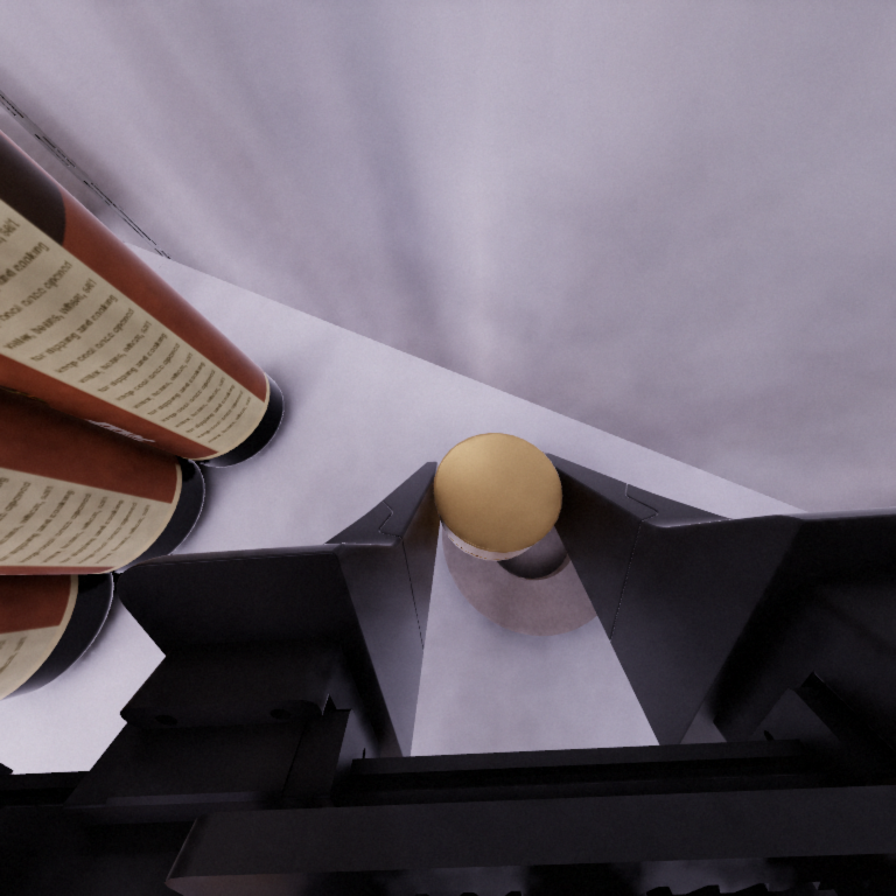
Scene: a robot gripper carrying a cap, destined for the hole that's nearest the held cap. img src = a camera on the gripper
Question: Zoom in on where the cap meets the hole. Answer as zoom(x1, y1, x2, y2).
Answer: zoom(380, 380, 630, 630)
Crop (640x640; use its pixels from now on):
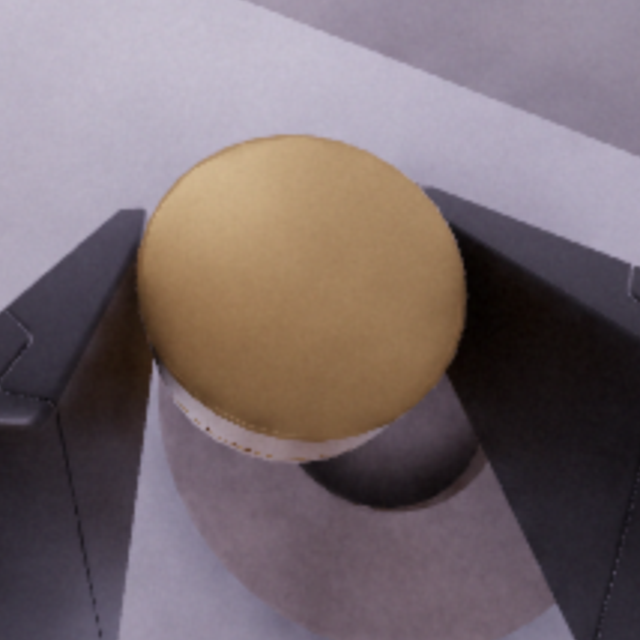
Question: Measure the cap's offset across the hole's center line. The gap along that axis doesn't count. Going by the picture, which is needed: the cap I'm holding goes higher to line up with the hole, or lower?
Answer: lower
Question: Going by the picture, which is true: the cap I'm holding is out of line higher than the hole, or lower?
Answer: higher
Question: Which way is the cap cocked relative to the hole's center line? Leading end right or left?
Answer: left
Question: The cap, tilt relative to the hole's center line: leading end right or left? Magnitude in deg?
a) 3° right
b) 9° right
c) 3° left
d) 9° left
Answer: c
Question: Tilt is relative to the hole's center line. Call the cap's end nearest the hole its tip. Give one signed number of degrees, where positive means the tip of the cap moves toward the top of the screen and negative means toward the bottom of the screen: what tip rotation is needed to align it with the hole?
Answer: 5
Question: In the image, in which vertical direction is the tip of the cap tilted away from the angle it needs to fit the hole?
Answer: Down
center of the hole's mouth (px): [382, 390]
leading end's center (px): [282, 323]
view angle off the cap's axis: 16°
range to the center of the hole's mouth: 13.9 cm
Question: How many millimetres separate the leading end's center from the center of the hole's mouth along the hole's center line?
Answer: Can't tell exactly when looking along the axis: about 26 to 41 mm. A look from the side would help.
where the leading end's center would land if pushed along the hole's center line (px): [277, 352]
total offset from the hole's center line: 19.3 mm
